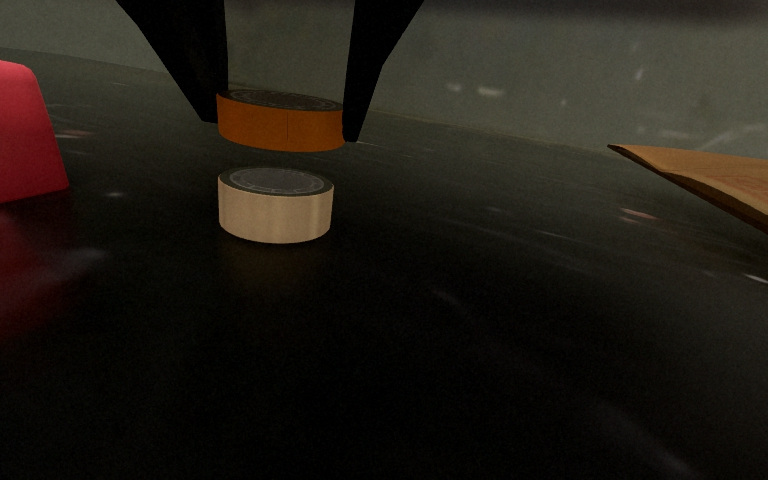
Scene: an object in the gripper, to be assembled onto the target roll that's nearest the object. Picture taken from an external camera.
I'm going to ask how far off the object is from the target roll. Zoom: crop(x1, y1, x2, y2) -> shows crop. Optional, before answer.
crop(160, 50, 410, 300)
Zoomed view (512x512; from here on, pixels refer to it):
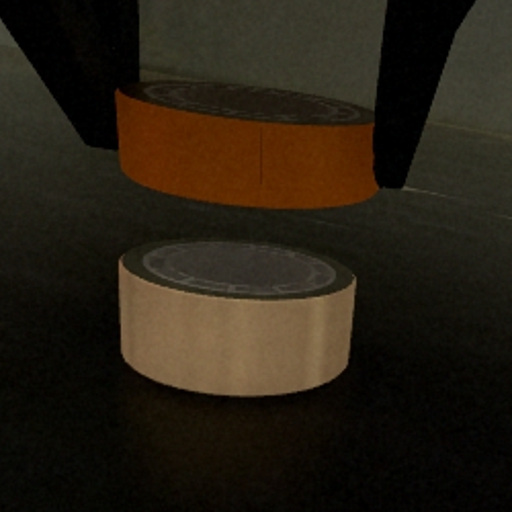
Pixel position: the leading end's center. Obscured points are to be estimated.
(255, 175)
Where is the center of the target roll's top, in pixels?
(242, 265)
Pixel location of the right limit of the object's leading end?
(377, 186)
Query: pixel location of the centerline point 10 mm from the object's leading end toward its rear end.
(256, 115)
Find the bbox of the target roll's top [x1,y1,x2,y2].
[120, 237, 356, 301]
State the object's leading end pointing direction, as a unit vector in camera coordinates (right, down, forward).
[-0.14, 0.88, 0.45]
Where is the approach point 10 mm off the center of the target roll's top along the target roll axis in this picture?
(244, 211)
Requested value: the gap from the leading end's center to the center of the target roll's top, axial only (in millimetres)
17.1
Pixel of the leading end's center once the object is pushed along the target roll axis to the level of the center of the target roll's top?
(251, 271)
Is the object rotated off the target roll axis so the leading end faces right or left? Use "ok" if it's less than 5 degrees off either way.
ok
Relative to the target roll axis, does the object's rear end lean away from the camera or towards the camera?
towards
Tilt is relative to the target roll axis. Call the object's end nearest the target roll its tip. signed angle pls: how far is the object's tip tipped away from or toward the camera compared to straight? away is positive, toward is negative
+4°
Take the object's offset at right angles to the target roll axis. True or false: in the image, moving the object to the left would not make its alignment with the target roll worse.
True
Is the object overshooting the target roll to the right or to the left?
right
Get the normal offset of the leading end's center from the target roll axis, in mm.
4.0
